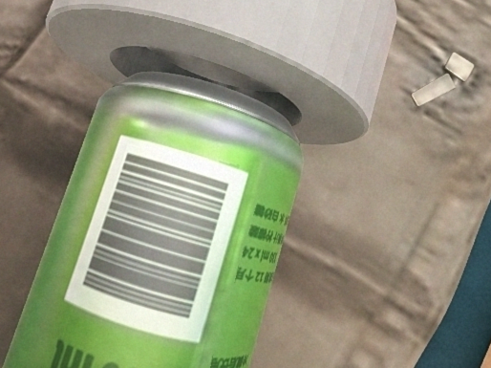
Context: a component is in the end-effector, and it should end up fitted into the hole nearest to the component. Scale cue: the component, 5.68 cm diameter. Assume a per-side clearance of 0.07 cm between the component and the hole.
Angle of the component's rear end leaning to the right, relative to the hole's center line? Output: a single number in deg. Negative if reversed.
0.7
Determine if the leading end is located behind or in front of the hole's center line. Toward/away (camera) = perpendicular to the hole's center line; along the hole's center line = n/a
in front
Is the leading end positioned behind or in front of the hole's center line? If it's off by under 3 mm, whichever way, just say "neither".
in front
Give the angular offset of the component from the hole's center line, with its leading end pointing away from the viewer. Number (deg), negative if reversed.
0.2
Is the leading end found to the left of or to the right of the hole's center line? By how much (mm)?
right, 3 mm
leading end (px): [210, 105]
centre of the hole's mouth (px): [205, 92]
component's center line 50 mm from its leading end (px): [153, 287]
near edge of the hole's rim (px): [214, 62]
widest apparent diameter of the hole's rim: 202 px
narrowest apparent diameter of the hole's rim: 51 px
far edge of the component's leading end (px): [204, 121]
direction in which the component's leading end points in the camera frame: [0.29, -0.94, 0.16]
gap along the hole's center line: 5 mm
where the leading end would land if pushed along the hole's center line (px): [216, 88]
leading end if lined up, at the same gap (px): [200, 108]
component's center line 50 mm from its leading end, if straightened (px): [151, 286]
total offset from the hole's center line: 9 mm
